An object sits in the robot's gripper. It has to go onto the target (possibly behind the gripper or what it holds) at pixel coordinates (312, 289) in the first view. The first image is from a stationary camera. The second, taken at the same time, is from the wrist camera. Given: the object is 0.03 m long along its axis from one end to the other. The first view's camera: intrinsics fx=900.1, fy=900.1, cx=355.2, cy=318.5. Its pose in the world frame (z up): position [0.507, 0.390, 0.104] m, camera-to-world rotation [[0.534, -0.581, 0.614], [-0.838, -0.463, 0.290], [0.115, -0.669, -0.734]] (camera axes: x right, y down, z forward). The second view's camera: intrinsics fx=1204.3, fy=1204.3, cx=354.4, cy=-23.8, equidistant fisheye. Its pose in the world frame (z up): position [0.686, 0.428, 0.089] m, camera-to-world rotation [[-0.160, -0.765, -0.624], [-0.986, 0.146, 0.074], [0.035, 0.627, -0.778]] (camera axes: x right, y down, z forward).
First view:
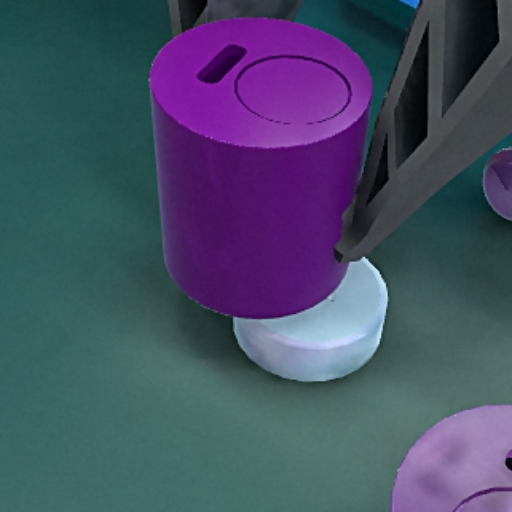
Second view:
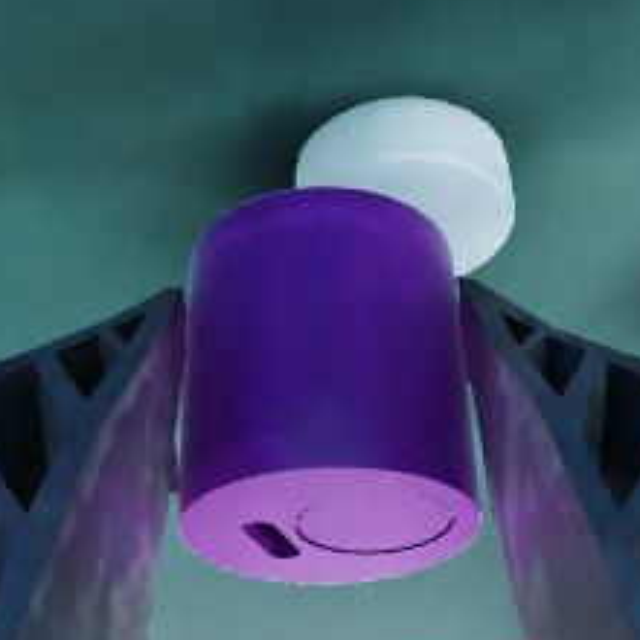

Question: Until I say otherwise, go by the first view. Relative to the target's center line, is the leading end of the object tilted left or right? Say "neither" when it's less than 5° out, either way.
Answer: neither
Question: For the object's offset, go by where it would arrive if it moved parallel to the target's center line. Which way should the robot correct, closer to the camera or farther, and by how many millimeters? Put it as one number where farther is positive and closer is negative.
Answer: -4 mm
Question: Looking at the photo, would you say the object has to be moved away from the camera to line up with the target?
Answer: No
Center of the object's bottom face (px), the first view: [257, 250]
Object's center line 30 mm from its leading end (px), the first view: [262, 77]
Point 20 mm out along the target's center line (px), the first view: [324, 184]
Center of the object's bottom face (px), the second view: [322, 267]
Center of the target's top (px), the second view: [406, 226]
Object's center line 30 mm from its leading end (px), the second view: [330, 532]
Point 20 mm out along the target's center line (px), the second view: [419, 388]
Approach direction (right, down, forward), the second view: [-0.03, -0.63, 0.78]
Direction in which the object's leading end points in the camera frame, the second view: [-0.04, -0.65, 0.76]
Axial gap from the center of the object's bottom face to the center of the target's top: 3 mm
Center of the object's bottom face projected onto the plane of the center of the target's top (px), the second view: [321, 244]
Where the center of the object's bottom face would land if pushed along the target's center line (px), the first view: [257, 265]
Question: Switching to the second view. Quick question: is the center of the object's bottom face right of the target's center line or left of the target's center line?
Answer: Left
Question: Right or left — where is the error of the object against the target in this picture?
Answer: Left
